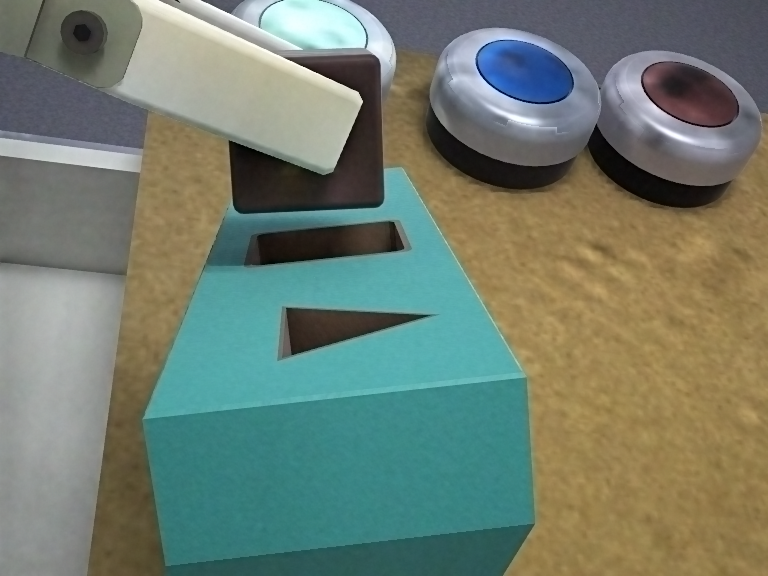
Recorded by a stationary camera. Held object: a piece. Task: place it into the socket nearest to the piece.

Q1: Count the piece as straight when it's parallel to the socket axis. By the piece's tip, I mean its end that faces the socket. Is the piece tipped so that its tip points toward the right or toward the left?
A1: Its tip points toward the left.
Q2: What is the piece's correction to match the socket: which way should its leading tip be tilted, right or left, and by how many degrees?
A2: Right, 3 degrees
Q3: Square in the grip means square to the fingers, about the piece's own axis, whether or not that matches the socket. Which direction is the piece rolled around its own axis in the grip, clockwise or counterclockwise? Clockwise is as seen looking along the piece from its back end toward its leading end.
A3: Counterclockwise
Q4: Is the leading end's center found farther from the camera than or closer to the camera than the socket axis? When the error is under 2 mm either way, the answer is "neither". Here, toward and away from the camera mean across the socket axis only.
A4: Closer
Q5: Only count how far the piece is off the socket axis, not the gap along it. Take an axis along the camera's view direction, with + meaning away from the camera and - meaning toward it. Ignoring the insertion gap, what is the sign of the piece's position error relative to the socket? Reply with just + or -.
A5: -
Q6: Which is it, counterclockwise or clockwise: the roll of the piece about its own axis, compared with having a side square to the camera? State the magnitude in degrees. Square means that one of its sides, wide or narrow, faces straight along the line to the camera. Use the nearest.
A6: 0°
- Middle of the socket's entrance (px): (326, 241)
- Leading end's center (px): (308, 199)
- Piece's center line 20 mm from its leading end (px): (304, 108)
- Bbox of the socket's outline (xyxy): [250, 220, 405, 266]
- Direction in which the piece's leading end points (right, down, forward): [0.03, 0.96, 0.27]
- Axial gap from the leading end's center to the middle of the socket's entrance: 12 mm
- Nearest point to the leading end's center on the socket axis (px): (321, 192)
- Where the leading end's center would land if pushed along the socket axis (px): (314, 249)
